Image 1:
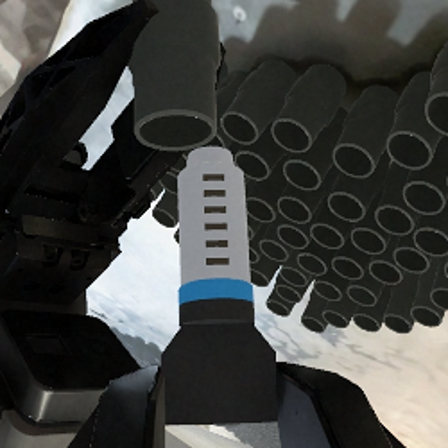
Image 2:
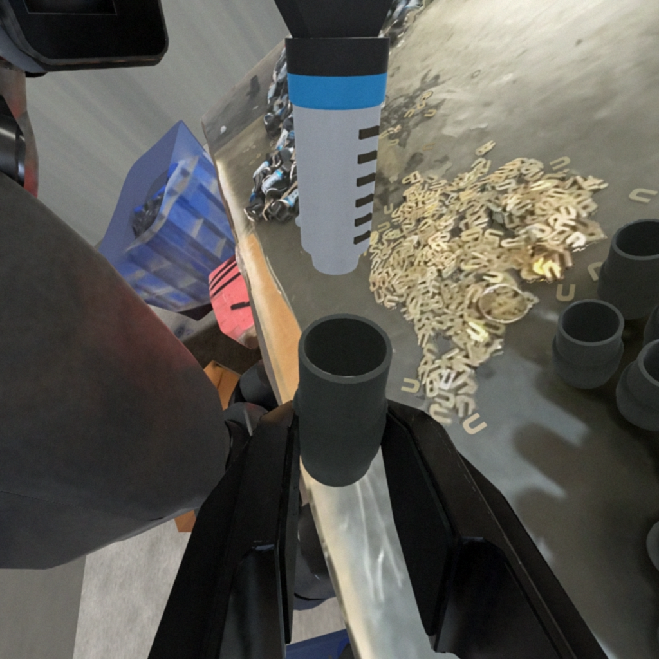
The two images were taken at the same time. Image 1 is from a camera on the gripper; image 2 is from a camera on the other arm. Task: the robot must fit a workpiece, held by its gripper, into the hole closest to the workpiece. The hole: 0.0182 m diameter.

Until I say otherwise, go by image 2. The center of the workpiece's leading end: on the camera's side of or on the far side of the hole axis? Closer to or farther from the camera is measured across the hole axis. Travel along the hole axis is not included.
far side
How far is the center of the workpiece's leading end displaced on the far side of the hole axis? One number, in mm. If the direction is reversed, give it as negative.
12.8
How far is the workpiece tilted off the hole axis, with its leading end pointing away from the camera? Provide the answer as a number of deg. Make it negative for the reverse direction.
-1
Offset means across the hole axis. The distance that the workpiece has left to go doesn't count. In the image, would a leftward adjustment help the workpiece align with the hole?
No
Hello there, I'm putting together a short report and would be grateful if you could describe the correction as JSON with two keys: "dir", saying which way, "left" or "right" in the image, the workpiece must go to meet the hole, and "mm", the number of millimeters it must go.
{"dir": "right", "mm": 3.2}
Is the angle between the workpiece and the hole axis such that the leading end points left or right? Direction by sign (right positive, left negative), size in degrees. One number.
1
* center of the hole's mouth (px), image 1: [175, 133]
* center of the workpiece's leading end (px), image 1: [209, 156]
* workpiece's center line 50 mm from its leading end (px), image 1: [218, 384]
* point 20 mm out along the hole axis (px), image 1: [177, 206]
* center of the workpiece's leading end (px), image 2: [335, 262]
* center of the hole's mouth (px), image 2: [345, 343]
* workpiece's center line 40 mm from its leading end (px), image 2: [337, 19]
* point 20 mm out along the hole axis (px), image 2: [351, 264]
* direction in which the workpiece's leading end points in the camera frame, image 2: [0.00, 0.75, 0.67]
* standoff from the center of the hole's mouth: 12.4 mm
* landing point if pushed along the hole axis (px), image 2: [333, 306]
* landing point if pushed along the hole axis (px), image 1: [207, 110]
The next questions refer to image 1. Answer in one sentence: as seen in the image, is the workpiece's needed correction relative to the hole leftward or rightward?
Its needed correction is leftward.
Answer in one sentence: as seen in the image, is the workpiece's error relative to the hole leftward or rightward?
Its error is rightward.
